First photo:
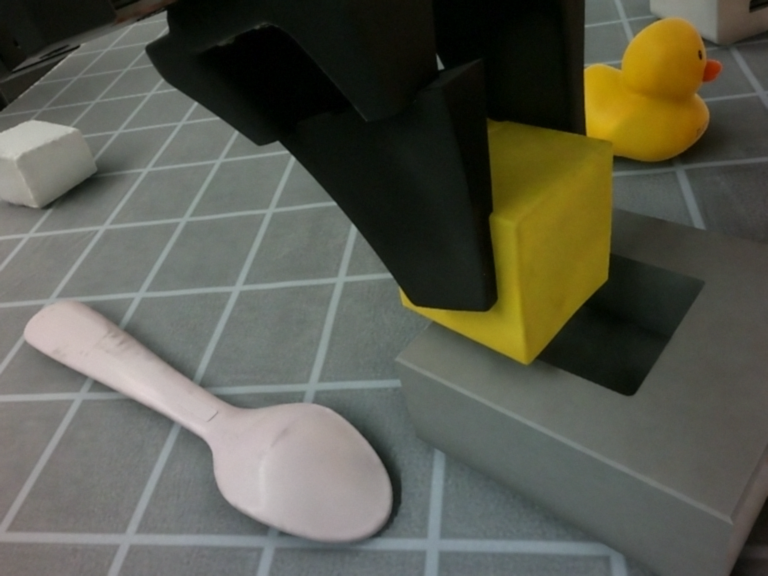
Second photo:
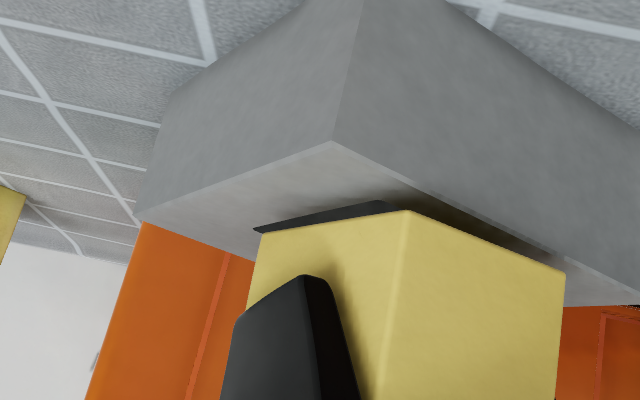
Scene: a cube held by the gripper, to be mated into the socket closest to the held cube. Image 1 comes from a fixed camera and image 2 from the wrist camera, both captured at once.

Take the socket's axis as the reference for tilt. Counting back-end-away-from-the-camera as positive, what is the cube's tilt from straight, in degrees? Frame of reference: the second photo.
3 degrees

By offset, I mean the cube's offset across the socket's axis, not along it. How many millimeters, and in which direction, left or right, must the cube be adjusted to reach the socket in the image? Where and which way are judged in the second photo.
2.7 mm, left

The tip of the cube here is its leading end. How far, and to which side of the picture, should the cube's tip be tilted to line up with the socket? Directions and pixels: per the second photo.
3° to the right

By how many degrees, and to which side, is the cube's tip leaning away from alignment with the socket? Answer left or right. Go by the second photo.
3 degrees, left

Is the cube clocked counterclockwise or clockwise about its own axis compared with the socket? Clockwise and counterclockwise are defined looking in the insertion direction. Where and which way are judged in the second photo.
Clockwise

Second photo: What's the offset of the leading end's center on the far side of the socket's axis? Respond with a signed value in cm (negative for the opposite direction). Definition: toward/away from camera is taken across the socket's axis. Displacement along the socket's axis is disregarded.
-1.79

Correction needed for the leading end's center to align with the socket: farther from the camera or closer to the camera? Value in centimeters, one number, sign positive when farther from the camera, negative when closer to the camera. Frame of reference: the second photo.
1.79

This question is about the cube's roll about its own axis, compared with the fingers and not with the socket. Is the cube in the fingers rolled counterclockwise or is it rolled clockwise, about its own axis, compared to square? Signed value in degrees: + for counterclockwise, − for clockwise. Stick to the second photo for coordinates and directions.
-6
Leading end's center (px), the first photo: (505, 293)
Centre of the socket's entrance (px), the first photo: (586, 306)
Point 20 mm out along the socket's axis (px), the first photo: (585, 236)
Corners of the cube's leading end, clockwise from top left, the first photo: (401, 306), (488, 236), (612, 280), (526, 367)
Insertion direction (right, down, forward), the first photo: [0.20, 0.75, 0.63]
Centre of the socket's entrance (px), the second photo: (391, 251)
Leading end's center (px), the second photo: (408, 251)
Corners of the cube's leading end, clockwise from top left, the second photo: (260, 231), (407, 206), (567, 271), (408, 280)
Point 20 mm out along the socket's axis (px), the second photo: (370, 359)
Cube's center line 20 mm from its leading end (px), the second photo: (390, 378)
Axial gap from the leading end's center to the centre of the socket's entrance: 0.43 cm
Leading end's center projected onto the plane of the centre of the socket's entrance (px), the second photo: (412, 225)
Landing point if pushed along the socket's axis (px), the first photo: (507, 307)

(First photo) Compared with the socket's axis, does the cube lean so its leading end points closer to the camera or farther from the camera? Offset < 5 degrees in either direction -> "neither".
neither
